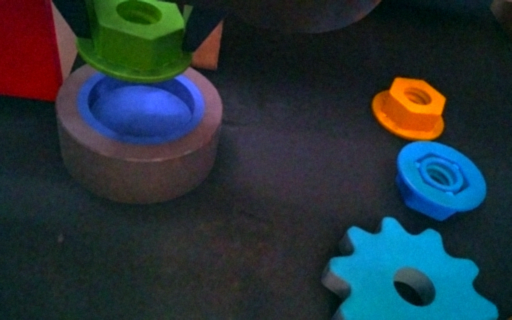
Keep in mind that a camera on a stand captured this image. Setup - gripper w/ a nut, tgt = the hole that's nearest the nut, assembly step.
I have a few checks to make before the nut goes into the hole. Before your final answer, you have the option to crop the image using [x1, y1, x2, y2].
[30, 0, 250, 220]
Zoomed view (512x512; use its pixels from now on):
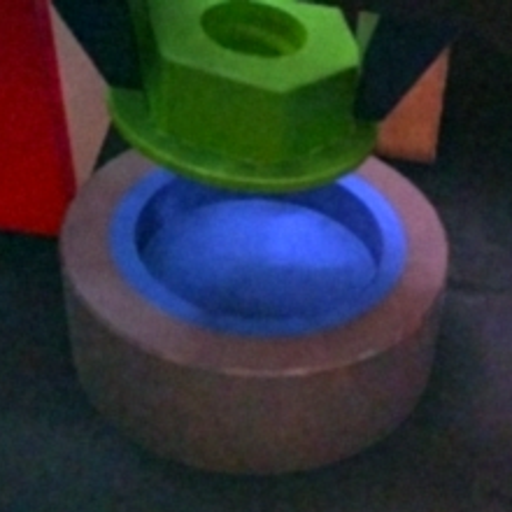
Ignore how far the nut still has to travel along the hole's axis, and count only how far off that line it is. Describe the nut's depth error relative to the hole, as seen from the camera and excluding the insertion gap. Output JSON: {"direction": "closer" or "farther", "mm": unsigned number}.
{"direction": "closer", "mm": 3.9}
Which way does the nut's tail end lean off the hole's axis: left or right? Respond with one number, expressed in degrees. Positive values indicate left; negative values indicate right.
-4
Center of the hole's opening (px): [262, 234]
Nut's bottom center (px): [246, 113]
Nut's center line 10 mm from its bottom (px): [253, 45]
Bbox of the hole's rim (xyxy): [135, 161, 383, 318]
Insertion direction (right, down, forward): [-0.19, 0.68, 0.70]
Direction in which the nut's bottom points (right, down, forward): [-0.25, 0.68, 0.68]
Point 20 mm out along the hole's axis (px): [265, 121]
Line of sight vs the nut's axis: 56 degrees
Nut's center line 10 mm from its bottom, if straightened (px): [247, 45]
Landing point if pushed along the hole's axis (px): [244, 250]
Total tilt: 4 degrees
